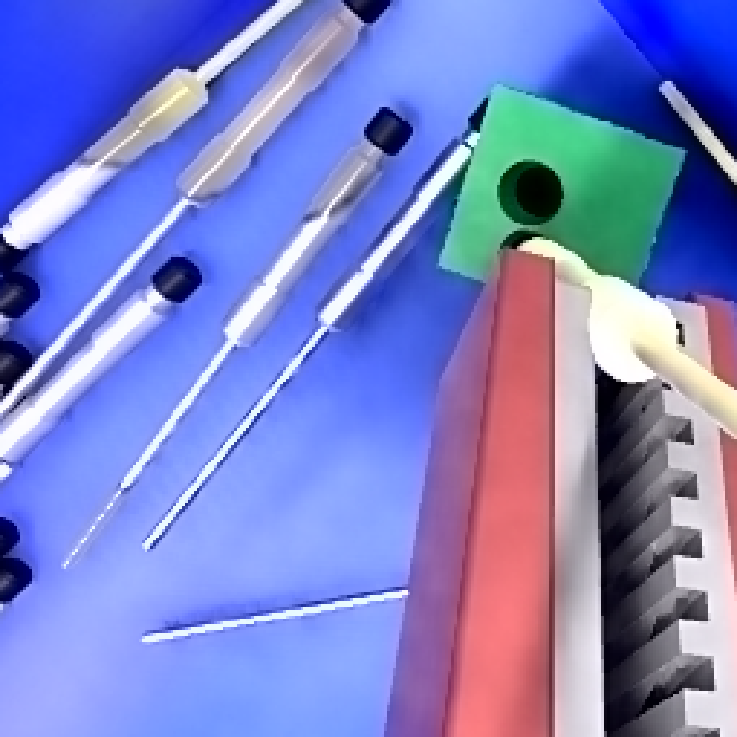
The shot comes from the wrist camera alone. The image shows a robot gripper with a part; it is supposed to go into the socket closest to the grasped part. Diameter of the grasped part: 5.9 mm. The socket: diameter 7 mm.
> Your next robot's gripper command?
Swing the part's tail end 13 degrees to the left and 4 degrees toward the top of the picture, pivoting on its leading end. Move the part 0.8 mm to the right and 6.7 mm toward the top of the picture. Then slide it straight in.
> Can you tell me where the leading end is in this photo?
[523, 255]
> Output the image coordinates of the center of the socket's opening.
[530, 193]
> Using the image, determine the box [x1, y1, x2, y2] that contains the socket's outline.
[497, 160, 562, 226]
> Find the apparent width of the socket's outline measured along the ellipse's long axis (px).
66 px
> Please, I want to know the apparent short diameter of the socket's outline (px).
64 px
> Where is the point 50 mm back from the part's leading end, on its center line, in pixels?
[677, 370]
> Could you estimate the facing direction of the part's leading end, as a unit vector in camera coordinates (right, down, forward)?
[-0.28, -0.26, 0.92]
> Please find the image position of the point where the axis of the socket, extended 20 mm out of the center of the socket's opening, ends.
[519, 195]
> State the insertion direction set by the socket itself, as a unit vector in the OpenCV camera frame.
[-0.05, -0.21, 0.98]
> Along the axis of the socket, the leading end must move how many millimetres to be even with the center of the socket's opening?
Unclear when looking along the axis: about 0 to 11 mm. A side view would settle it.
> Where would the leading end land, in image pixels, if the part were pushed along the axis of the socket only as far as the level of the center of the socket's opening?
[524, 255]
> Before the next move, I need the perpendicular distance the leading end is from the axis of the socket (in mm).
6.7 mm
